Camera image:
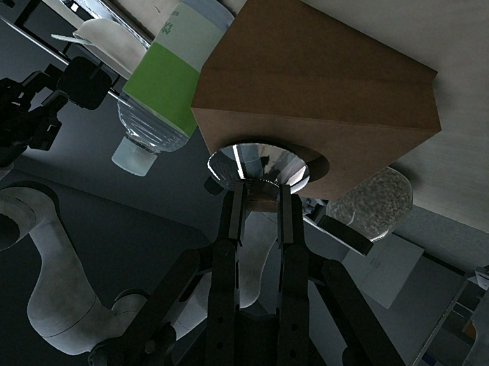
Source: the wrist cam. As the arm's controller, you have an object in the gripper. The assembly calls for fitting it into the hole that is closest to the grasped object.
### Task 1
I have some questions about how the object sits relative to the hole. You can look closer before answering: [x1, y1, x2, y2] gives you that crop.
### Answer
[140, 20, 420, 300]
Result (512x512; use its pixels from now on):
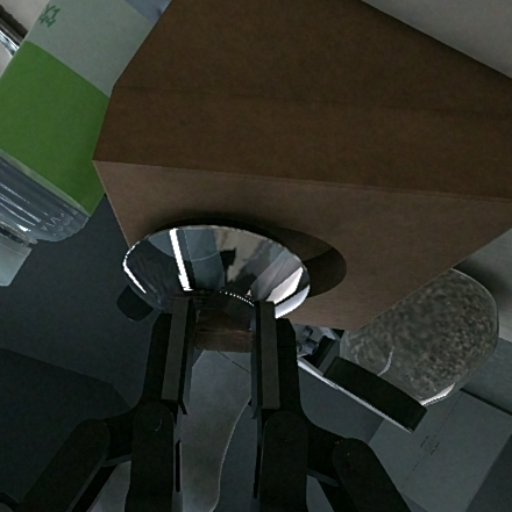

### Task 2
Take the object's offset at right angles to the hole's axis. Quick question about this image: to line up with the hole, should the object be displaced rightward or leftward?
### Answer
It should be displaced rightward.

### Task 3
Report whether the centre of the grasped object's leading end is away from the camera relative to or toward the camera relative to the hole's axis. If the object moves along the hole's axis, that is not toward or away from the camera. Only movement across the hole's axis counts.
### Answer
Toward

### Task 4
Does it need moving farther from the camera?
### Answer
Yes.

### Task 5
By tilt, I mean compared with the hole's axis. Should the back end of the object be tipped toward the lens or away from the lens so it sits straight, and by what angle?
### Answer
Away from the lens, 8°

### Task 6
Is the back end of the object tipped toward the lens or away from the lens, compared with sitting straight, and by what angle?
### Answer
Toward the lens, 8°
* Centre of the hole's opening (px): (252, 271)
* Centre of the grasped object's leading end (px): (215, 271)
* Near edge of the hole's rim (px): (262, 224)
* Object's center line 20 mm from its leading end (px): (210, 311)
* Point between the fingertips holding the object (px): (223, 326)
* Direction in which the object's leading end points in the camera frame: [0.13, -0.87, 0.47]
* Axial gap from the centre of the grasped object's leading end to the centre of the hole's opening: 6.1 mm
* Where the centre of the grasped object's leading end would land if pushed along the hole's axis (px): (217, 259)
